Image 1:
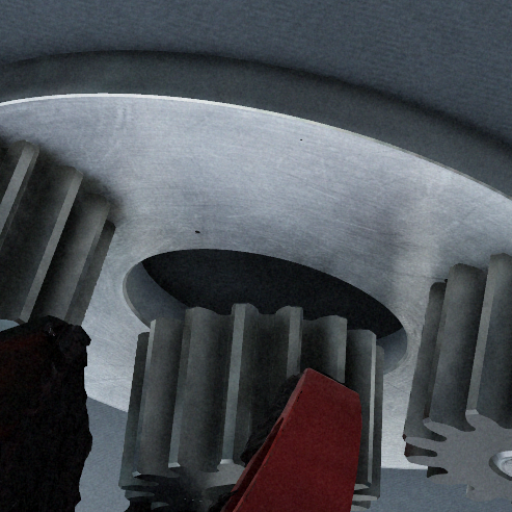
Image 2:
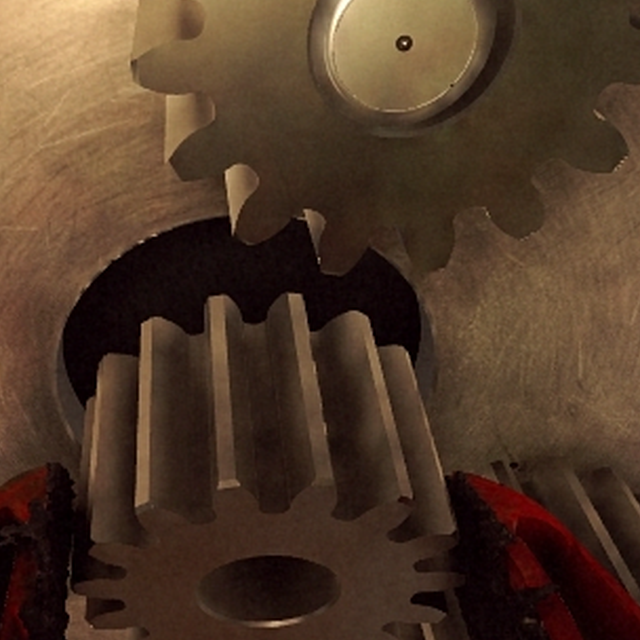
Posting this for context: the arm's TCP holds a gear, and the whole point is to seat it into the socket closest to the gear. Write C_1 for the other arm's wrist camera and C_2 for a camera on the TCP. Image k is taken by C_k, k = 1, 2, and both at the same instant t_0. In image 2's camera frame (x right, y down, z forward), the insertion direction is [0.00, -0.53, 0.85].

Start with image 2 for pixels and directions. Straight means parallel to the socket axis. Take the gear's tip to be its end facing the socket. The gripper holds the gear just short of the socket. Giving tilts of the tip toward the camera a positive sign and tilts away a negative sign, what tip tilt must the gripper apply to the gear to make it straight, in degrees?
-10°
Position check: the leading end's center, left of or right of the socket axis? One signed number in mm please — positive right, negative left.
0
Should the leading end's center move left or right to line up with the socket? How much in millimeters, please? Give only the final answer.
0 mm
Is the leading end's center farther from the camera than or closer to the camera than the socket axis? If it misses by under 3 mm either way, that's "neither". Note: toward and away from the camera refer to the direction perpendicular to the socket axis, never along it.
neither
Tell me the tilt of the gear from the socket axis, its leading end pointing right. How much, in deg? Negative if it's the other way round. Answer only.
+1
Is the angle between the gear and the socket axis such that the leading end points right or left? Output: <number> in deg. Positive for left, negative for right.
-1
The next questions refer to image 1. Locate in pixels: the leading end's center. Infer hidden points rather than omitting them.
(262, 345)
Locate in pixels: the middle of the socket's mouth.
(265, 321)
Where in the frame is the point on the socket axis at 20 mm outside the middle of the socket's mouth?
(236, 431)
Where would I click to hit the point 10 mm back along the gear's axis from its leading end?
(257, 403)
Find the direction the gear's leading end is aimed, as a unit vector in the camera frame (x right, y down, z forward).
[0.00, -0.84, 0.54]
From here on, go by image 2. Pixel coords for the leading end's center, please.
(250, 408)
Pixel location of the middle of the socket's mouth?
(244, 384)
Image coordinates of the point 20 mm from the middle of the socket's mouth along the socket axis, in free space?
(257, 495)
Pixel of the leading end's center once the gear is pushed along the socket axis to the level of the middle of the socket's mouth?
(248, 386)
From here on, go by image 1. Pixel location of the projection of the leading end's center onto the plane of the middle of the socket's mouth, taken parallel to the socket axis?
(268, 321)
